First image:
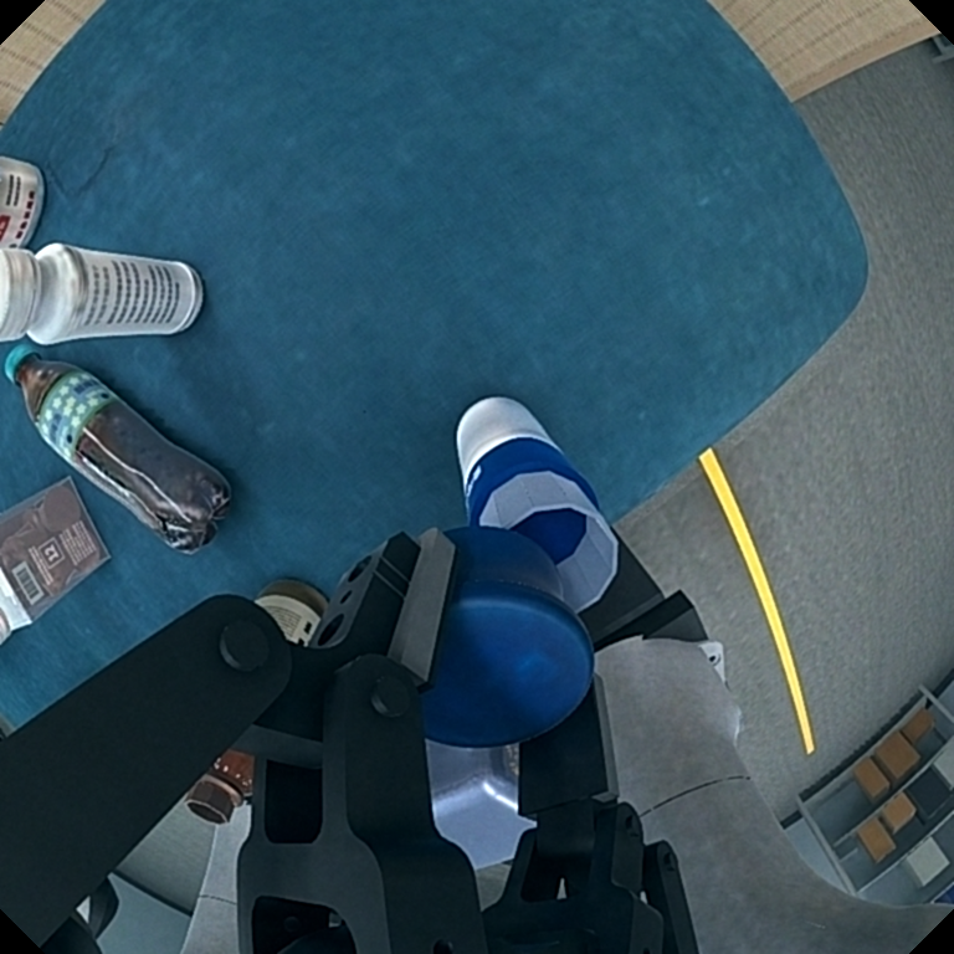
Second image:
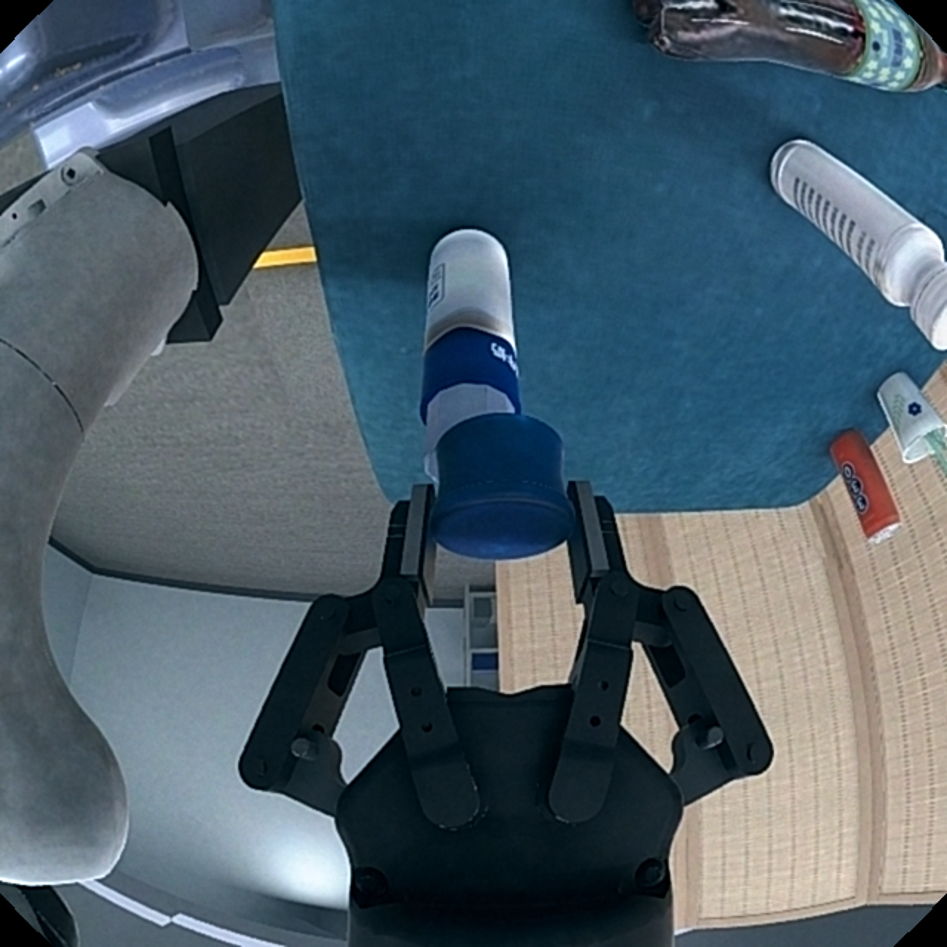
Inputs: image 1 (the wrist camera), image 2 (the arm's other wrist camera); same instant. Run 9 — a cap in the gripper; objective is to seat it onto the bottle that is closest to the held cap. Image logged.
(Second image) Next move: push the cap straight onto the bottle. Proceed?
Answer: No. Shift the cap 11 mm left and 20 mm away from the camera. Then guide it straight on.
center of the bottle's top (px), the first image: (553, 566)
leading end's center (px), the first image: (477, 602)
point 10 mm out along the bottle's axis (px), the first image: (561, 584)
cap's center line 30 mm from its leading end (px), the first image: (484, 680)
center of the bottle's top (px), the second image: (471, 466)
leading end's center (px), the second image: (499, 454)
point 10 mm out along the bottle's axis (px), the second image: (471, 487)
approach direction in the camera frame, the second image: [-0.01, -0.84, 0.54]
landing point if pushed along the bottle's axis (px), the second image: (498, 435)
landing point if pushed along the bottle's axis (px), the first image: (475, 585)

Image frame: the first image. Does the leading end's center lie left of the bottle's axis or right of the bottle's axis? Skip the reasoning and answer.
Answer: left

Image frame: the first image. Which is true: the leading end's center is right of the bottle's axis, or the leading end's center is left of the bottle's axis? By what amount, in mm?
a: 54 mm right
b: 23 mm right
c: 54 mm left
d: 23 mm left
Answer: d
